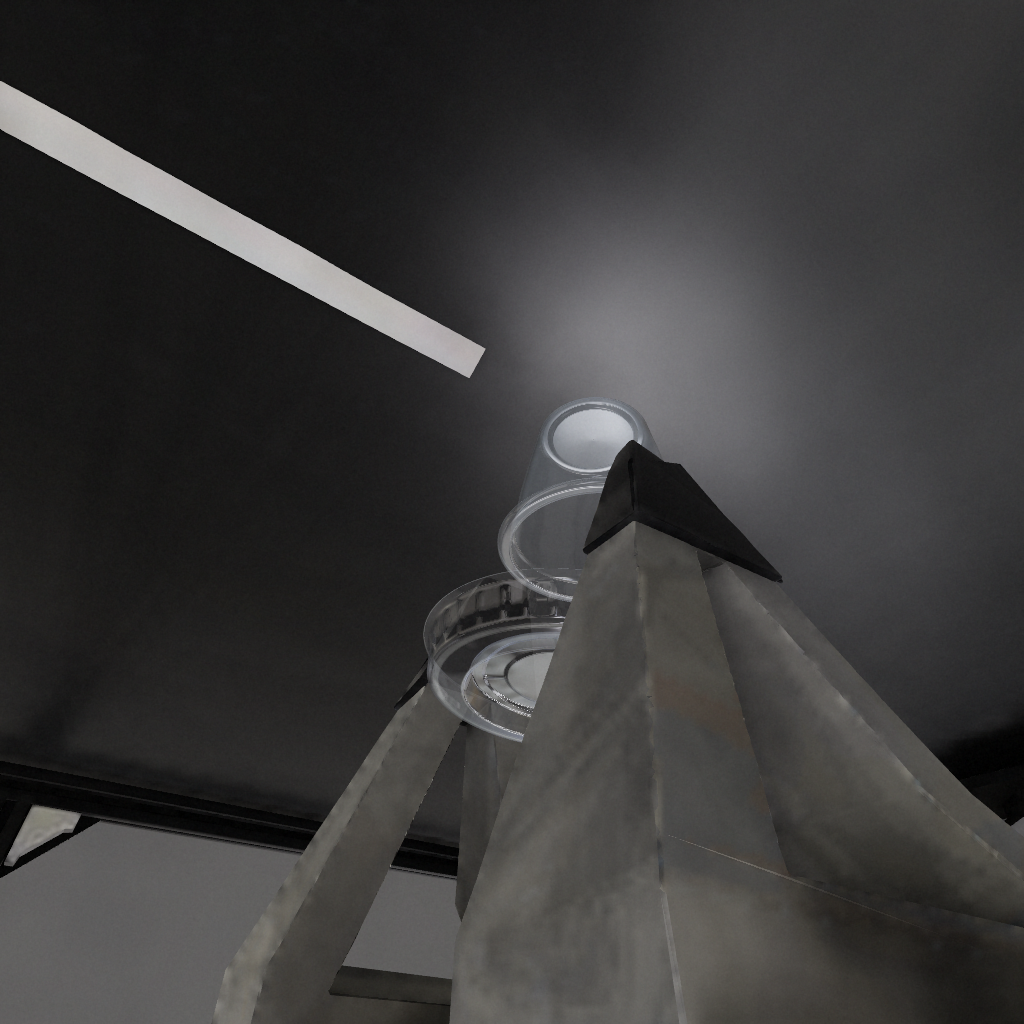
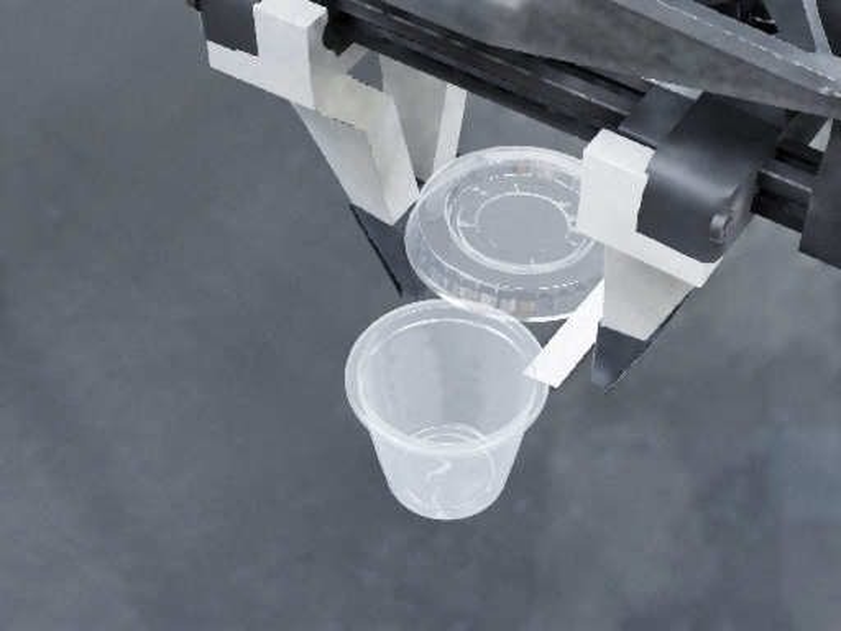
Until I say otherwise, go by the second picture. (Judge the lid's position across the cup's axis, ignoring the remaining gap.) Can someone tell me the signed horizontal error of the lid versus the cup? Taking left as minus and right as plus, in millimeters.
+15 mm
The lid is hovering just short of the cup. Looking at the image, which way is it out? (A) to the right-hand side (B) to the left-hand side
A
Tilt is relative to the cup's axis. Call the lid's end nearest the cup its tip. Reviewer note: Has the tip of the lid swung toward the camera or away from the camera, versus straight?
The tip has swung 3° toward the camera.
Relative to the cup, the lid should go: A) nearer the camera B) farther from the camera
A
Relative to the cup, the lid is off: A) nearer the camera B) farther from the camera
B
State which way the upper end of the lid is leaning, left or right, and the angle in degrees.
Right, 2 degrees
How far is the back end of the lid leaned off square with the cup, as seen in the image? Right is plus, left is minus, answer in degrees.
2°
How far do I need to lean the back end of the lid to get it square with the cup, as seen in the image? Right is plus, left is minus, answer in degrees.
-2°
